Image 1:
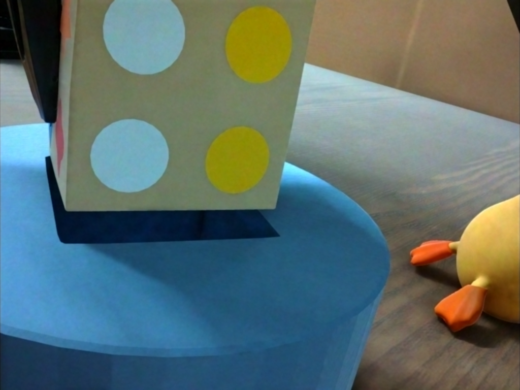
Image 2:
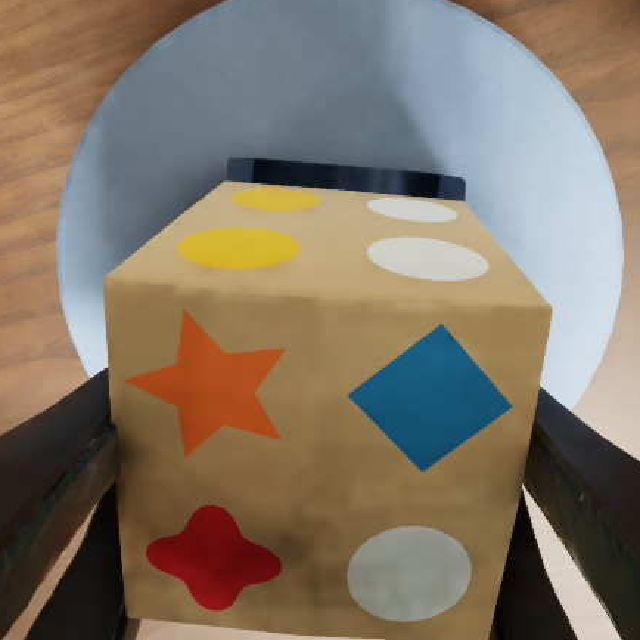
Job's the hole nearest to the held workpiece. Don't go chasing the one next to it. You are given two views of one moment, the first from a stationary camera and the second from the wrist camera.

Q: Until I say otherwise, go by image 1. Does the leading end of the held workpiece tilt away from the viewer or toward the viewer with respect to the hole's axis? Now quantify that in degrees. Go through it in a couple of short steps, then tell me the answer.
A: Leading end at (153, 180)
30 mm back along its center line: (165, 63)
If it were straight, that would be at (168, 65)
The difference has a component of 1.5 px away from the viewer
At about 0.67 px/mm, that's 1.5 / 0.67 = 2.2 mm
Its back end leans asin(2.2 / 30) = 4° that way, so its leading end points toward the viewer
=> toward, 4 degrees
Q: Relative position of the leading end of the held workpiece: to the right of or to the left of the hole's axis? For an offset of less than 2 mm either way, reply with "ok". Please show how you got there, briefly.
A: Leading end at (153, 180), hole at (155, 193)
Gap along the axis ≈ 2.3 mm
Pushed straight in, it lands at (152, 188)
Its miss has a component of 2.9 px to the left
Scale that way ≈ 3.92 px/mm
Offset = 2.9 / 3.92 = 0.7 mm
=> ok
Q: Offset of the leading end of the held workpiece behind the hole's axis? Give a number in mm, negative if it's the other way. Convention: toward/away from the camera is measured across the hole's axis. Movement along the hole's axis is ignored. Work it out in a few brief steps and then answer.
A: Image 1: leading end at (153, 180), hole at (155, 193)
Image 2: leading end at (333, 300), hole at (335, 282)
Let g be the gap along the axis, d the offset away from image 1's camera, and s the offset to the right in image 1
s ≈ -0.7 mm
In image 1 it looks 3.4 mm out along the axis: 0.92 g + 0.39 d = 3.4
In image 2 it looks 3.9 mm out along the axis: 0.33 g + 0.91 d - 0.27 s = 3.9
Solving: g = 2.3 mm, d = 3.2 mm
=> +3.2
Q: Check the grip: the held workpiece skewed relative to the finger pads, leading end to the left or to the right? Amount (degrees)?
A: left, 2 degrees
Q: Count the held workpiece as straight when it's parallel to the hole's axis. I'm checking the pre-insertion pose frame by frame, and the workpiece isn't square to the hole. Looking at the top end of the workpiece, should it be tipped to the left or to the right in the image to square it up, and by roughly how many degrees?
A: To the right, about 2°
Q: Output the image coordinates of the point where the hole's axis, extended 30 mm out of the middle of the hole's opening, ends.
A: (169, 77)
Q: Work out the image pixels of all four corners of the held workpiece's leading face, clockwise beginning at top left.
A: (46, 151), (208, 157), (277, 213), (65, 216)
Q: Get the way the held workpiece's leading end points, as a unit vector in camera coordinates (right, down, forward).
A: [-0.15, 0.94, 0.30]
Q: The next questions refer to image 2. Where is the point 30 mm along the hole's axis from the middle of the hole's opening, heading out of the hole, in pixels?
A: (330, 344)
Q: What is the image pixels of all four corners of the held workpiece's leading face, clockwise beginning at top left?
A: (222, 178), (463, 199), (431, 408), (218, 389)
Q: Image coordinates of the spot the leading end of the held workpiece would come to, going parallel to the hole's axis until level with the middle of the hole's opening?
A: (333, 296)
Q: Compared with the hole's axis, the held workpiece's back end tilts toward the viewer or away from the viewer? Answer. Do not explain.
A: away
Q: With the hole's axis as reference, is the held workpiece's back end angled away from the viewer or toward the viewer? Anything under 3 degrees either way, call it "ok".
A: away
